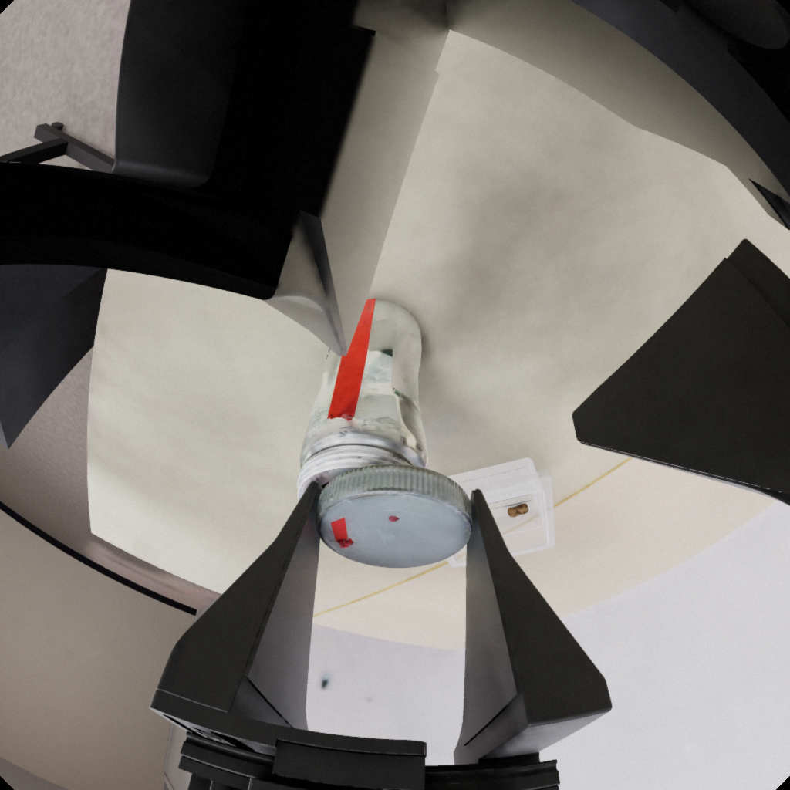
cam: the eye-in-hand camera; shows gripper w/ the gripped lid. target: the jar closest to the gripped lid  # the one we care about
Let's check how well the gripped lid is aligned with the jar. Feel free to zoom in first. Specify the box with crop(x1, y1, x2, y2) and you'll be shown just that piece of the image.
crop(190, 340, 540, 690)
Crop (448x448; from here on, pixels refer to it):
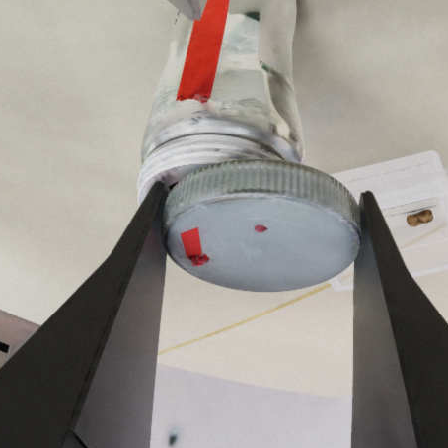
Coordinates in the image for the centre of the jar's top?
(216, 211)
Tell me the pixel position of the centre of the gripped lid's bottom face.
(262, 219)
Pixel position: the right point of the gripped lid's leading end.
(357, 223)
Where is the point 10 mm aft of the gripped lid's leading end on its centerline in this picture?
(260, 250)
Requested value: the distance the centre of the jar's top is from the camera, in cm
13.7 cm
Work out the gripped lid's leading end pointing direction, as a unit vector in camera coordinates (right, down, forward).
[0.03, -0.63, 0.77]
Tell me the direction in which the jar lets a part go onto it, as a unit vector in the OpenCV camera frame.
[0.03, -0.65, 0.76]
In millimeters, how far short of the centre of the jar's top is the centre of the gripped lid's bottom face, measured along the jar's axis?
3.4 mm
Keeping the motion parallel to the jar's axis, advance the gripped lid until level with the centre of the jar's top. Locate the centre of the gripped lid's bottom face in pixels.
(262, 208)
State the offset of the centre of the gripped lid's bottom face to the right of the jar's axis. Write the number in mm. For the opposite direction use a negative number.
12.7
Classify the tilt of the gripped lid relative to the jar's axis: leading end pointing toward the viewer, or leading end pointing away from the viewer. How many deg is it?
away, 1.3°
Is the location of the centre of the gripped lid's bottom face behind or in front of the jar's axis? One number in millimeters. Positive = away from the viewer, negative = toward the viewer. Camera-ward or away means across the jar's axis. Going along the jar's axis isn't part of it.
-3.4
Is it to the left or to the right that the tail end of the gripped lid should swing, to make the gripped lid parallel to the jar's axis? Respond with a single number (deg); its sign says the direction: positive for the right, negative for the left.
0.4
